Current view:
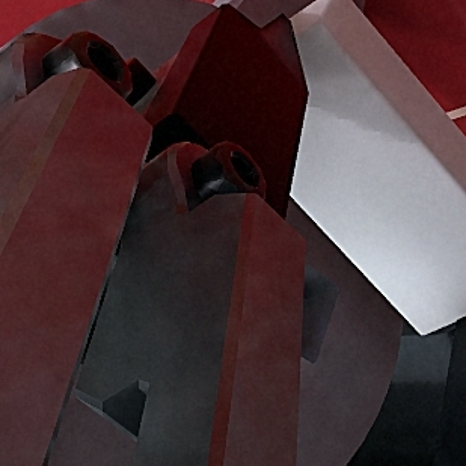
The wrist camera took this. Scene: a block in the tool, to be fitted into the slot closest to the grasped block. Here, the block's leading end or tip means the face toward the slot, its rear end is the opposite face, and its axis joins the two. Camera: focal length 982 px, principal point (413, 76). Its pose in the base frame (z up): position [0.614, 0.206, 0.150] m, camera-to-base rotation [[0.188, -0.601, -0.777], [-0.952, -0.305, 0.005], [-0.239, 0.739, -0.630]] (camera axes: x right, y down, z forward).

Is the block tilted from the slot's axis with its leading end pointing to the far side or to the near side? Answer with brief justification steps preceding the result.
If it were straight, the block would be seen about 42° from end-on
It's seen about 56° from end-on
Its rear end leans 56 - 42 = 14° to the far side, so its leading end points to the near side
Answer: Near side
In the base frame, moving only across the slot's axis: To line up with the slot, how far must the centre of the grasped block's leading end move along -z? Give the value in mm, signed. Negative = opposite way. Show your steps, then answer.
Move toward the bottom of the picture ≈ -0.6 mm, along [-0.42, -0.63, 0.65]
Move to the far side ≈ -4.2 mm, along [-0.36, -0.54, -0.76]
z: -0.6 × 0.65 + -4.2 × -0.76 = 2.8 mm
Answer: -2.8
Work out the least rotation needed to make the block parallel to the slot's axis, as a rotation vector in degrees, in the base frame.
[-8, -12, 4]
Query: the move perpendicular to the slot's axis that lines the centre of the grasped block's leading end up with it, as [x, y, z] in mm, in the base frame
[1.8, 2.7, 2.8]
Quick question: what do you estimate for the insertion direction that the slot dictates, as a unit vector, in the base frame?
[-0.83, 0.56, 0.00]
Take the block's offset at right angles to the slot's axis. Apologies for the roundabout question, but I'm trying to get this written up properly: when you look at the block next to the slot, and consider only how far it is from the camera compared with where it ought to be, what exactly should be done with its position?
Move it closer to the camera
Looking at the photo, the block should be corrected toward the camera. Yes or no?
Yes
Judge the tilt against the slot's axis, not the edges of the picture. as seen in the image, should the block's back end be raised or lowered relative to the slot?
it should be lowered.
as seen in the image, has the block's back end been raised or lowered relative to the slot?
it's been raised.
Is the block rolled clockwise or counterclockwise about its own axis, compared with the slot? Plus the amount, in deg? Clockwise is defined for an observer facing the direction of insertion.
11° clockwise
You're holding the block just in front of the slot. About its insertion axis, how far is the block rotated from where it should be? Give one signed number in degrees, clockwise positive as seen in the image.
+11°
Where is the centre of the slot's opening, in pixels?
(208, 244)
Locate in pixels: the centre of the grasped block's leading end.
(325, 202)
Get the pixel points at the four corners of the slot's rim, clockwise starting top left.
(92, 112), (341, 287), (315, 365), (45, 190)
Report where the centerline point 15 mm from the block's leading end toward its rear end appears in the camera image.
(403, 160)
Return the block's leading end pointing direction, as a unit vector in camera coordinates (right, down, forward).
[-0.77, 0.46, 0.44]
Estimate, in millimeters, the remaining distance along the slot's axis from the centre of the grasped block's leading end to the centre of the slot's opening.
25.0 mm
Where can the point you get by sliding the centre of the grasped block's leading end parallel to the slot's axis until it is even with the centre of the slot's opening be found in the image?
(229, 239)
